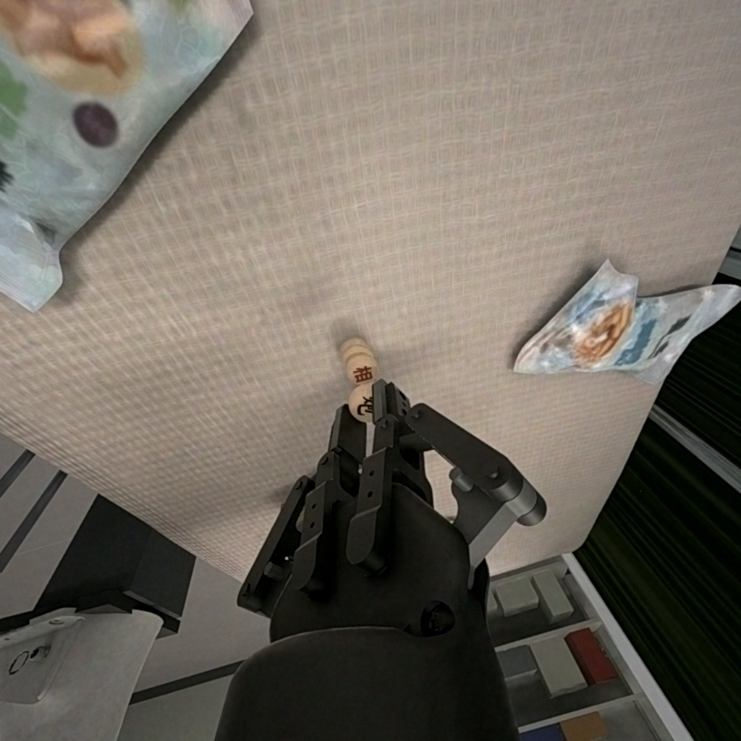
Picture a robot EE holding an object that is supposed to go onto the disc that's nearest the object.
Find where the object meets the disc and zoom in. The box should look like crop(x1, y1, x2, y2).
crop(300, 310, 410, 420)
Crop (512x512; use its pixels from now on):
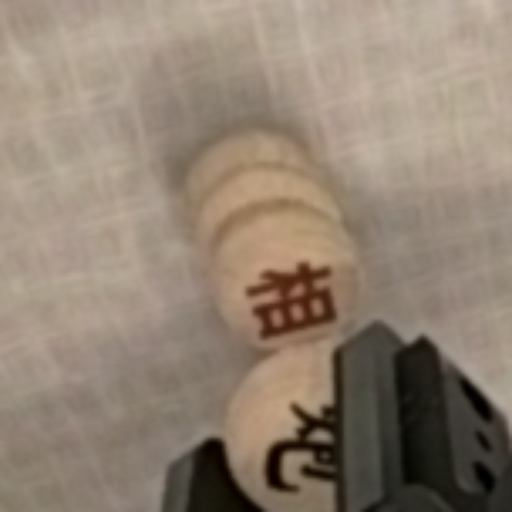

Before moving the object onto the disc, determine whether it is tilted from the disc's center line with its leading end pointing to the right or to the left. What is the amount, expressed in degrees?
right, 12 deg

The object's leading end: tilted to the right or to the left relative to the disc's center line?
right

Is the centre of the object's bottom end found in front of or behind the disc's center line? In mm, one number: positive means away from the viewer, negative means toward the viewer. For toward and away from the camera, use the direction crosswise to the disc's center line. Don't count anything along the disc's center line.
-7.1

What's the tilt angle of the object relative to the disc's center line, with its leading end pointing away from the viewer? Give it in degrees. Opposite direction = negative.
+13

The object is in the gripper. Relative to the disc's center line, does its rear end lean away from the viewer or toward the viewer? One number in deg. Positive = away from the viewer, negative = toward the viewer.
-13
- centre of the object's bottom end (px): [320, 413]
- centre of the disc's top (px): [292, 298]
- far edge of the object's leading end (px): [333, 482]
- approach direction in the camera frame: [-0.17, -0.60, 0.78]
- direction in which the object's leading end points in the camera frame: [0.07, -0.47, 0.88]
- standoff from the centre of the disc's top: 34.6 mm
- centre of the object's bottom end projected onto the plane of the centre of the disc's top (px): [282, 264]
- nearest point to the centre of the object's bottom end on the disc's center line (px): [330, 447]
